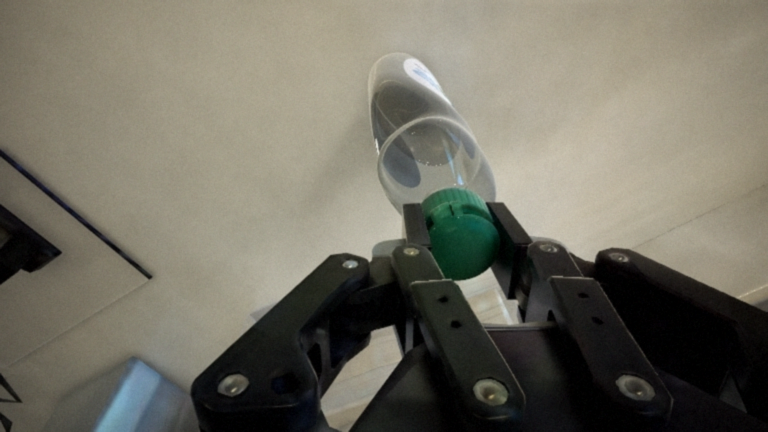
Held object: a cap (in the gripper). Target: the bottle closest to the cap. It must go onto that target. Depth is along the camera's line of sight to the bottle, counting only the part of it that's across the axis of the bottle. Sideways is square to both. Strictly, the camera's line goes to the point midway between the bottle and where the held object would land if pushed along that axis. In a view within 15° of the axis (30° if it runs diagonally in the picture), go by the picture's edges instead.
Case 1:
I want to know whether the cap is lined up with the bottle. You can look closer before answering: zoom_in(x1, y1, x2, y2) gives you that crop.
zoom_in(370, 110, 510, 250)
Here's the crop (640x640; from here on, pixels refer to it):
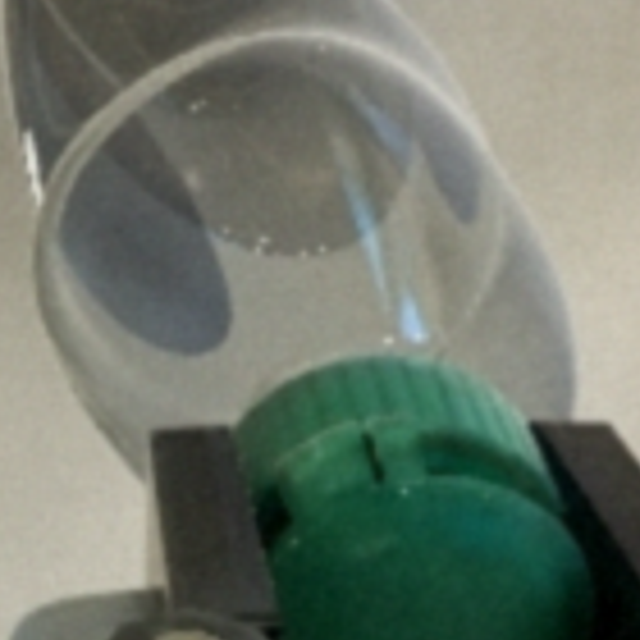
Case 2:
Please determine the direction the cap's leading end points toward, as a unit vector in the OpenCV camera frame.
[-0.04, -0.51, 0.86]
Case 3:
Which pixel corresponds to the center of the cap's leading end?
(371,504)
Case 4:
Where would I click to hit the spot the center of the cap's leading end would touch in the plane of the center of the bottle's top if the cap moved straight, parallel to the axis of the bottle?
(338,408)
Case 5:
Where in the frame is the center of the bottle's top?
(351,452)
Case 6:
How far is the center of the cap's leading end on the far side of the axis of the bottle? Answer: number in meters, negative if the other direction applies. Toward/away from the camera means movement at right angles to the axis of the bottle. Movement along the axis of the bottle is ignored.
-0.0051
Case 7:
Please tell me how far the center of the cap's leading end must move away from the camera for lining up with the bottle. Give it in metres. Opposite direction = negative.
0.0051
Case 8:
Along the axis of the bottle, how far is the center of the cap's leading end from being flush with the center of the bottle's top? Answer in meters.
0.0182 m
